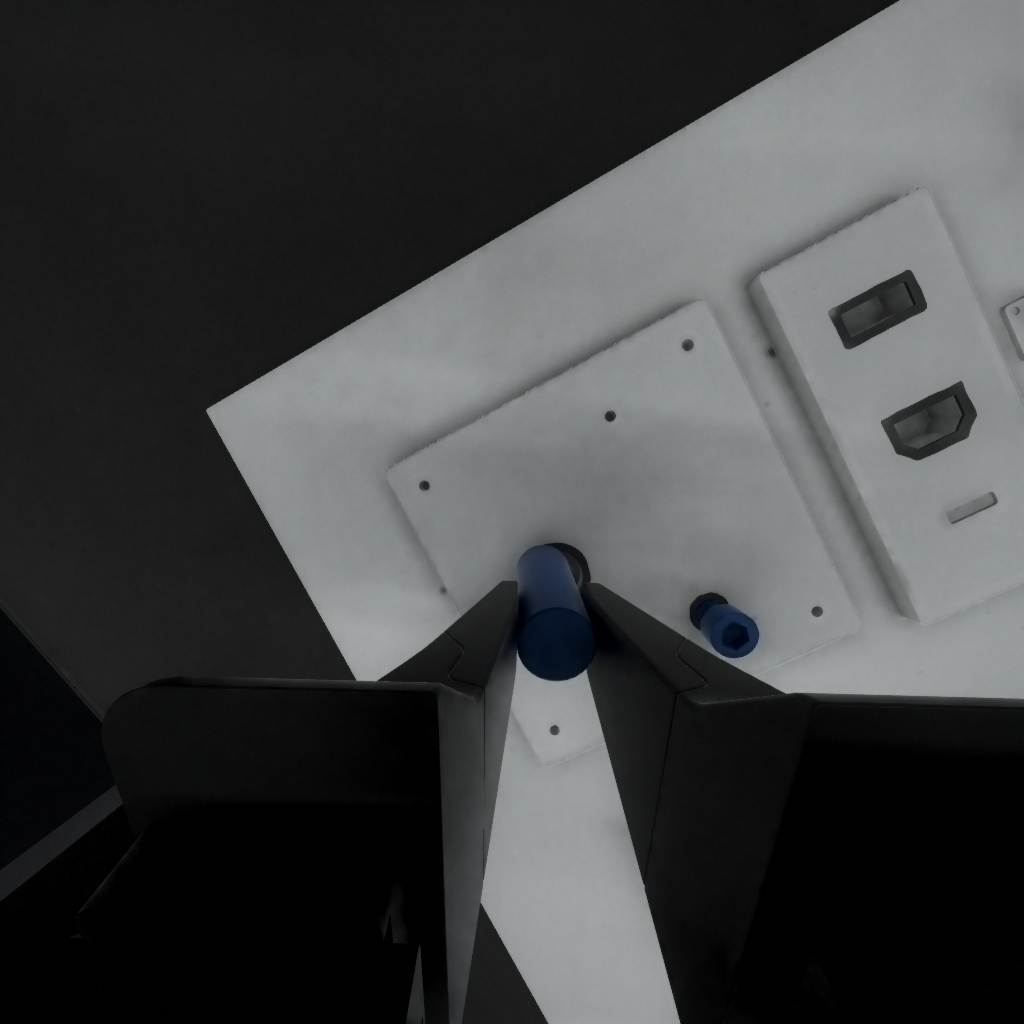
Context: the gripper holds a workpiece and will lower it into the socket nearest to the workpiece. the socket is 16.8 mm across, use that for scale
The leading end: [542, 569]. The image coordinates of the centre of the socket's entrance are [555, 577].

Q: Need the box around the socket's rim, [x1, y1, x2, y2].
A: [528, 550, 582, 603]
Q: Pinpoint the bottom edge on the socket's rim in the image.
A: [555, 603]
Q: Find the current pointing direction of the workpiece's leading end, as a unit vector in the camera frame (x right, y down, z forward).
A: [0.01, -0.18, 0.98]
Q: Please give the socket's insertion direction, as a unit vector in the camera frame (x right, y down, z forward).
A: [0.07, -0.10, 0.99]
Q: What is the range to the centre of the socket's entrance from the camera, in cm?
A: 14.3 cm
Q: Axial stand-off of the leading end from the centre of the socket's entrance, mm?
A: Hard to tell from nearly end-on: about 0 to 10 mm. A look from the side would help.
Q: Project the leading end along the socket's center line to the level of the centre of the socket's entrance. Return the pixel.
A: [542, 568]
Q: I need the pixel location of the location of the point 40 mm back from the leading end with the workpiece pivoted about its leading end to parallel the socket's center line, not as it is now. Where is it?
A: [542, 610]
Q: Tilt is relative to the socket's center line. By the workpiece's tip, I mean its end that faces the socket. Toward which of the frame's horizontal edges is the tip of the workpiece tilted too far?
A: Toward the top edge
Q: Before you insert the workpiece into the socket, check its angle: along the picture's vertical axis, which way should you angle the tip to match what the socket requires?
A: Down
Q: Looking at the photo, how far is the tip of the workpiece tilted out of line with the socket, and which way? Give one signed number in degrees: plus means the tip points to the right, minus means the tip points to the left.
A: -3°
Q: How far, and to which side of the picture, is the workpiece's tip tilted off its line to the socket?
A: 3° to the left
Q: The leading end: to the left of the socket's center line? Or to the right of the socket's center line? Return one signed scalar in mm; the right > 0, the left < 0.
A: -4.1
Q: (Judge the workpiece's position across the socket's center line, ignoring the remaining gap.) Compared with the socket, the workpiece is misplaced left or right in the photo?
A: Left
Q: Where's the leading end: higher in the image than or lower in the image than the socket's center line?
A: Higher
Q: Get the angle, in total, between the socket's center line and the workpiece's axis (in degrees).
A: 6 degrees
